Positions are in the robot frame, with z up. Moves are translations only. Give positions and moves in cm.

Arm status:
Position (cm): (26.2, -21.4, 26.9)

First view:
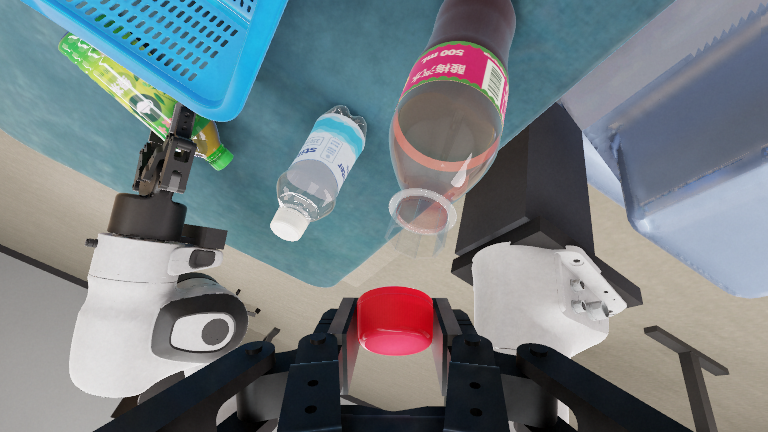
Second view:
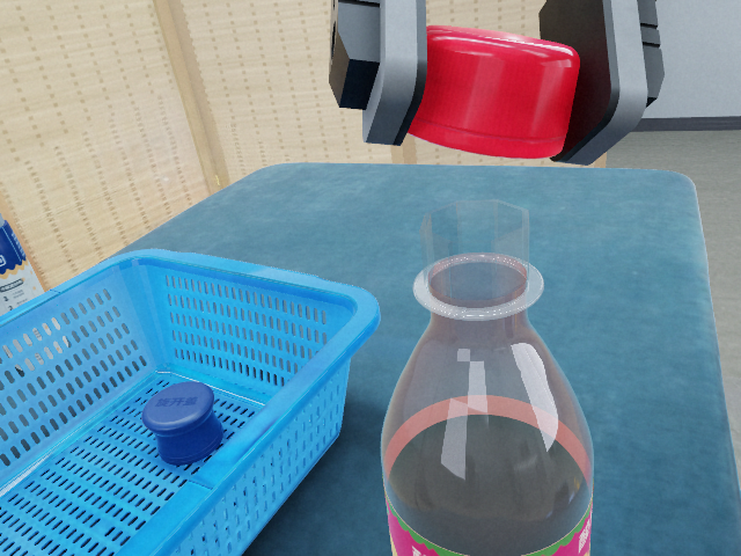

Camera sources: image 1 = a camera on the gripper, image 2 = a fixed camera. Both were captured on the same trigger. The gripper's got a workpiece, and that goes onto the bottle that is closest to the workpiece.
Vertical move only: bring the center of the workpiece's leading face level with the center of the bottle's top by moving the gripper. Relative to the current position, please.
(0.0, 0.0, -2.3)
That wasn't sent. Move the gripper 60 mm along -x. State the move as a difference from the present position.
(-6.0, 0.0, 0.0)
